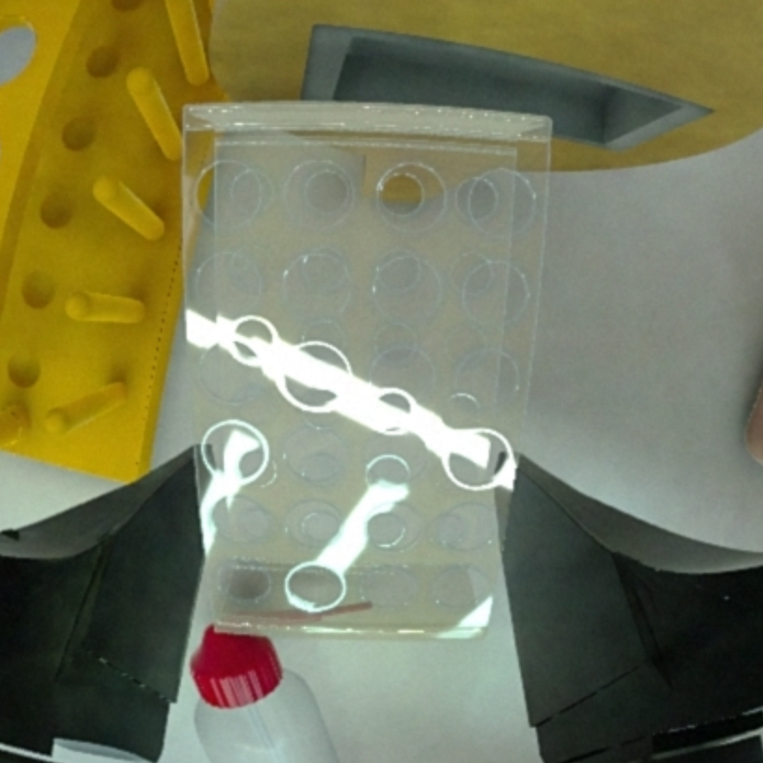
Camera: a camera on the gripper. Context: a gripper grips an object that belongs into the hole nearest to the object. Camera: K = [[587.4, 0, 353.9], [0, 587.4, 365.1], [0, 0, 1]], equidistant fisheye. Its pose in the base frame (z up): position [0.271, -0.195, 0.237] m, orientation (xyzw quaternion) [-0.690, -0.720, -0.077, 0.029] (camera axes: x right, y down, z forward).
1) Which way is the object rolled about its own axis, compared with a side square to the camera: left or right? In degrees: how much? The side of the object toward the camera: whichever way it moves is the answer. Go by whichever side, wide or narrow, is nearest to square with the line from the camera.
0°

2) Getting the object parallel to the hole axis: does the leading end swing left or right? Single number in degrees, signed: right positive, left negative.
-1

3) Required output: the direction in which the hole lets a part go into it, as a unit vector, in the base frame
[-1.00, 0.00, 0.00]

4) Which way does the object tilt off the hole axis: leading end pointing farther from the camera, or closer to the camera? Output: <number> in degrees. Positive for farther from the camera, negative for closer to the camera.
-14

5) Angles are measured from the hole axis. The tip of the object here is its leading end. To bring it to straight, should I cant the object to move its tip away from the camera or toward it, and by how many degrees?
Tip away from the camera, 14°

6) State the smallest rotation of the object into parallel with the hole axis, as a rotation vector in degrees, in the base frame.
[0, -14, -3]

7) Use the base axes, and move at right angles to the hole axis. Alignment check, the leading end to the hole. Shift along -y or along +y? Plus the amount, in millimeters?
30 mm +y

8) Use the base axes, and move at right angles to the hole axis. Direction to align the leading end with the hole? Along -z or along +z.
+z

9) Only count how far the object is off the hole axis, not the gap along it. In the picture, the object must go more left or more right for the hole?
More right

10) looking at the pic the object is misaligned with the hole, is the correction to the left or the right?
to the right

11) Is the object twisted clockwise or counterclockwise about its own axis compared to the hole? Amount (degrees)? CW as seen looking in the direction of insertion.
9° counterclockwise

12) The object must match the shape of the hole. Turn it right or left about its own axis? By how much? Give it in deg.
9° right

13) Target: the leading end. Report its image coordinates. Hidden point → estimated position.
(367, 112)

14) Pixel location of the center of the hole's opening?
(505, 96)

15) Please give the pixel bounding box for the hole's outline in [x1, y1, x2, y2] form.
[330, 36, 684, 144]

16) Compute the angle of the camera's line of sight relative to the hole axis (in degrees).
67

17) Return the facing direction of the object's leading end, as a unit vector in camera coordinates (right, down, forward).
[0.03, -0.95, -0.31]

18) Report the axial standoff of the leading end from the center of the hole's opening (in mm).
6

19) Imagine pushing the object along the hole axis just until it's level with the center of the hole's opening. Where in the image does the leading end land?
(368, 88)

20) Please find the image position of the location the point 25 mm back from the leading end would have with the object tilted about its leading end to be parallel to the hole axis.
(361, 221)
